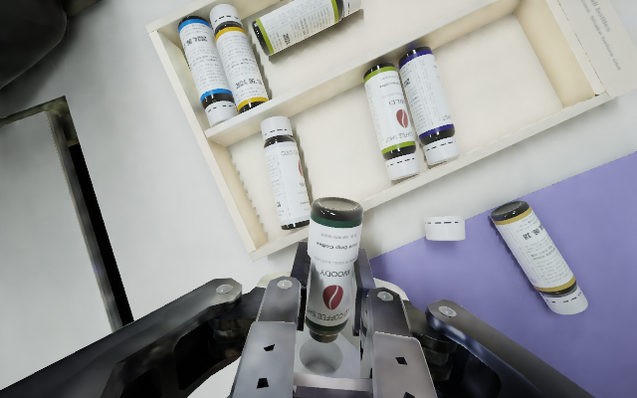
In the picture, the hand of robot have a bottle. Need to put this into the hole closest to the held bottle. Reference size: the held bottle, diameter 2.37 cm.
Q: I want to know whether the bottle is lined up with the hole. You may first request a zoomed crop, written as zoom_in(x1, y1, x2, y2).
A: zoom_in(160, 108, 450, 398)
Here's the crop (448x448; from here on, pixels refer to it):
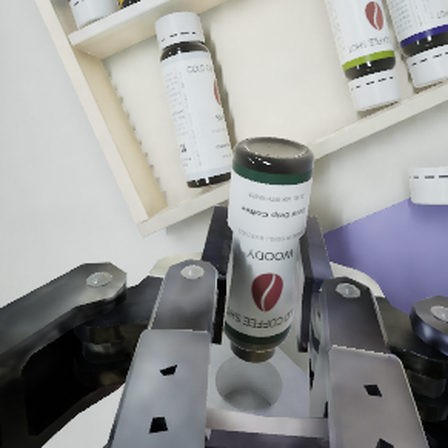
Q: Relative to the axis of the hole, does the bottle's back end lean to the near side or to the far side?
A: near side
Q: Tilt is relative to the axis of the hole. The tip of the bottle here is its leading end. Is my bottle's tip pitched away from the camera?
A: Yes.
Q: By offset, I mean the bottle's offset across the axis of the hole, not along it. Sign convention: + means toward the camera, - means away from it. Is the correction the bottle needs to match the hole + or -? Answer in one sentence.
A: The correction is -.
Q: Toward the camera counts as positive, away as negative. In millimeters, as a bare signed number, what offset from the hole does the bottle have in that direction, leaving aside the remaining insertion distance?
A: 6.4
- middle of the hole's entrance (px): (248, 380)
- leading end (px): (253, 343)
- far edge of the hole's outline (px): (251, 354)
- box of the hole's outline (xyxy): [215, 354, 282, 411]
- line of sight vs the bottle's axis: 46 degrees
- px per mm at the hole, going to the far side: 2.3
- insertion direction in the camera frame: [-0.09, 0.96, 0.25]
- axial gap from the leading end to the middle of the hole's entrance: 22.2 mm
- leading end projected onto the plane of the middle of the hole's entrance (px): (247, 395)
